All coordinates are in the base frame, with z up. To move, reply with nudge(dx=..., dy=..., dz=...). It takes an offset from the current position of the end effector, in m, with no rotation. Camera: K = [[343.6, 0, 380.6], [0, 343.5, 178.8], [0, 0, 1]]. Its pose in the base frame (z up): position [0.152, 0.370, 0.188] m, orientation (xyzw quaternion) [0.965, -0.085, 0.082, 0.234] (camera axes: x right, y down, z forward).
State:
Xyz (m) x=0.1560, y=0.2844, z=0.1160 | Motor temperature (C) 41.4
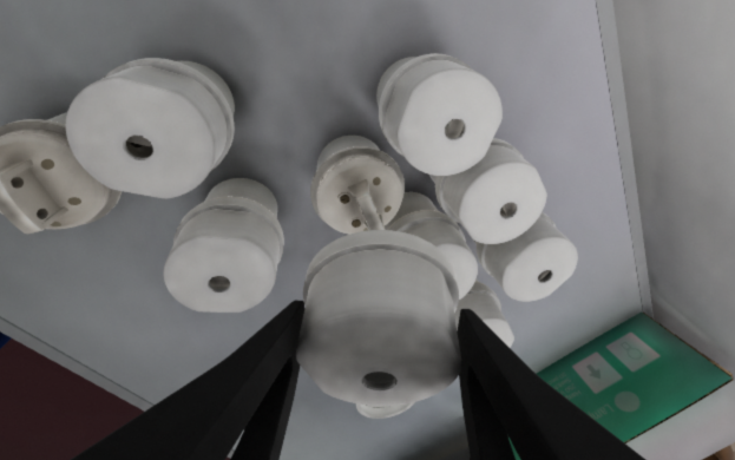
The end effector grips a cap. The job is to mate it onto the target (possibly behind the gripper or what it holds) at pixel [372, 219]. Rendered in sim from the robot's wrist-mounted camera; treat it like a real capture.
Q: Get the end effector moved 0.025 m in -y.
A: nudge(dx=0.0000, dy=-0.0250, dz=0.0000)
